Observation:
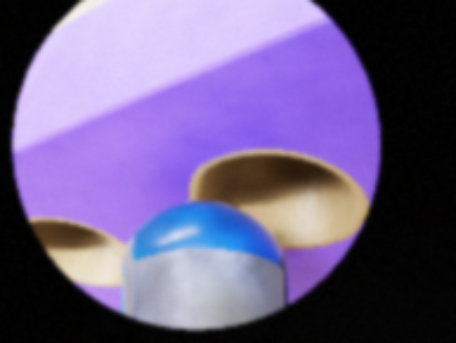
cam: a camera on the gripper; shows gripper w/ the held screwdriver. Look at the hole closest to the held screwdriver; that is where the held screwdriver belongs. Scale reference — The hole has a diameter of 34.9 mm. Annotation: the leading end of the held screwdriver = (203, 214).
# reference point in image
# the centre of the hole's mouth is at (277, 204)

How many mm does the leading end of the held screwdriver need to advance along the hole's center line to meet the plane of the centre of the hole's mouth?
3.0 mm
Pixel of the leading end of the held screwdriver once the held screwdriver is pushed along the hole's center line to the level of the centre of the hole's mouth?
(205, 202)
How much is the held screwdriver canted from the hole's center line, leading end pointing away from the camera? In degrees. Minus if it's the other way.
-2
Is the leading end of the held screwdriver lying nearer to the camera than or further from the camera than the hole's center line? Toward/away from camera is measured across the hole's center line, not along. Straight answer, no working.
Further
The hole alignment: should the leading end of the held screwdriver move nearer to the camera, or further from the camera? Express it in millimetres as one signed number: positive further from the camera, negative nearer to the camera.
-4.4
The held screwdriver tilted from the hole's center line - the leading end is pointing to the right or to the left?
Left
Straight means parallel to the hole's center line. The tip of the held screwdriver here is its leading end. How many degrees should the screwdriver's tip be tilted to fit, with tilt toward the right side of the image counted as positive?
11°
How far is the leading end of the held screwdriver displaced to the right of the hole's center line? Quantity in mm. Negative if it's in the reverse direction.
-15.2
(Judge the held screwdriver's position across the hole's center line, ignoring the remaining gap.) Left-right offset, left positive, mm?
15.2 mm
